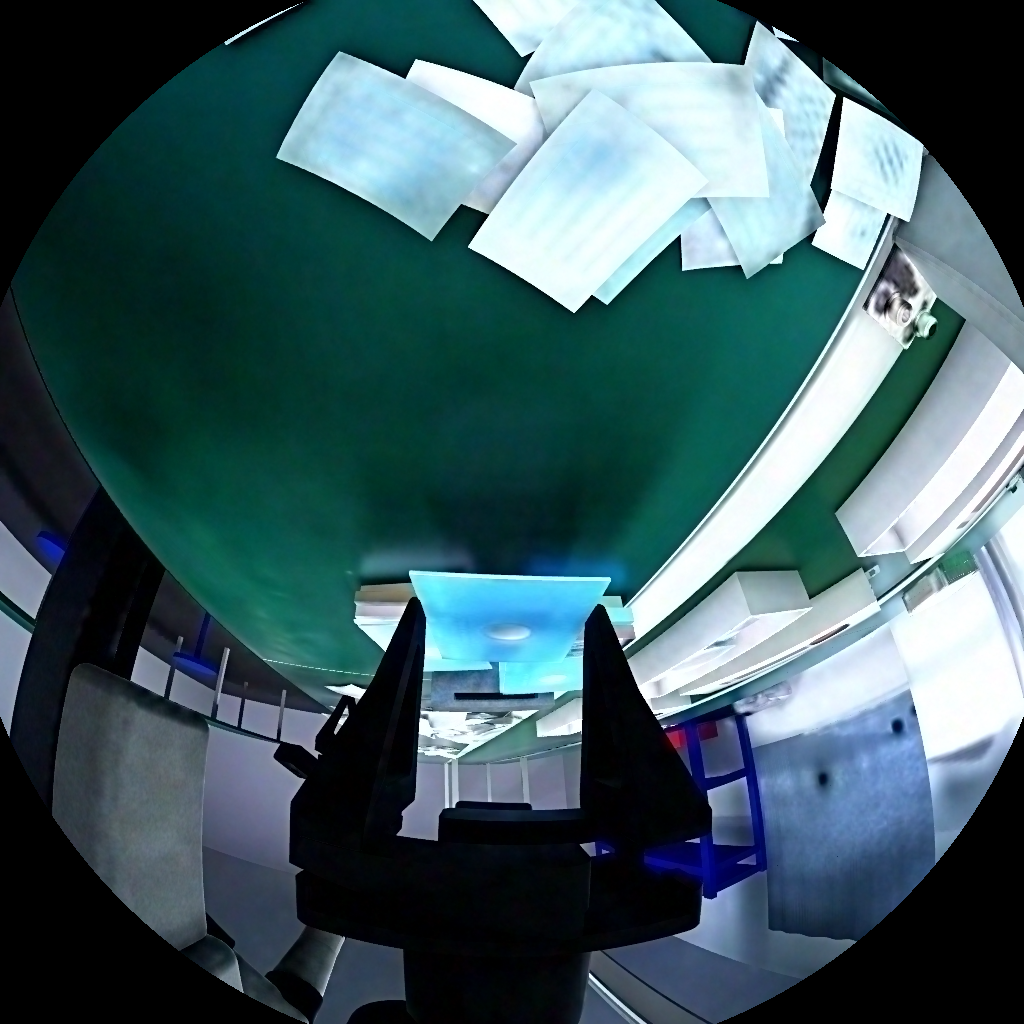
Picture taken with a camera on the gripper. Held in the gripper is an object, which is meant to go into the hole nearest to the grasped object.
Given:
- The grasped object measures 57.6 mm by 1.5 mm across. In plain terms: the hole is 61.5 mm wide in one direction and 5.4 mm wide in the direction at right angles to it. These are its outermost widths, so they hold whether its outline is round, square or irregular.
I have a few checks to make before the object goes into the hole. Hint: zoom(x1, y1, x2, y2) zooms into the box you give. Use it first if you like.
zoom(370, 490, 600, 720)
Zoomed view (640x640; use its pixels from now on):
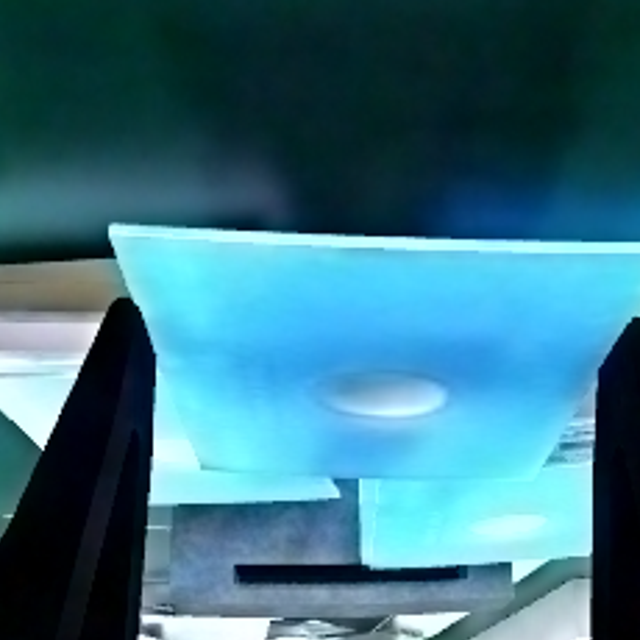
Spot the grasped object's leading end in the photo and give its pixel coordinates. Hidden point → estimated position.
(367, 475)
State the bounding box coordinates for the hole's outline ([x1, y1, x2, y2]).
[233, 559, 468, 583]
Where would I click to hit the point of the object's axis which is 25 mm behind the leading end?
(372, 431)
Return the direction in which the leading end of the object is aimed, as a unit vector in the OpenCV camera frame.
[-0.05, 0.62, 0.79]
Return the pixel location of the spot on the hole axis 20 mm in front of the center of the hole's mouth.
(355, 558)
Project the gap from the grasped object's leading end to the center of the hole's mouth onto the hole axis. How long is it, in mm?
Unclear from nearly end-on: about 79 to 109 mm. A look from the side would settle it.
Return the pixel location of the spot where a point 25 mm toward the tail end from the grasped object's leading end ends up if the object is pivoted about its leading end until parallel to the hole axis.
(378, 429)
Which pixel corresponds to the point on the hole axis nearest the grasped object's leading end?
(379, 460)
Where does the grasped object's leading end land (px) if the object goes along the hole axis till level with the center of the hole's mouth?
(343, 583)
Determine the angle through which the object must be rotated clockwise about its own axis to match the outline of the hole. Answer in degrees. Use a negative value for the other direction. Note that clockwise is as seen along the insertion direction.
-4
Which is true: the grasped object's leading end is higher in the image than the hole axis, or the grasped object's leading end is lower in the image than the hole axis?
Lower
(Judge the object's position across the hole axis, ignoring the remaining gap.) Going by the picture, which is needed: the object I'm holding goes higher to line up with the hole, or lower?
higher
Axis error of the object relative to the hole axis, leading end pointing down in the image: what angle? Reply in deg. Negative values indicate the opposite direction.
-1
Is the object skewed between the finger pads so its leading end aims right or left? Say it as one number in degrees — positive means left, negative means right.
-1
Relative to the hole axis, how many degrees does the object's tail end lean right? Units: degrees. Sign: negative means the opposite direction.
-2
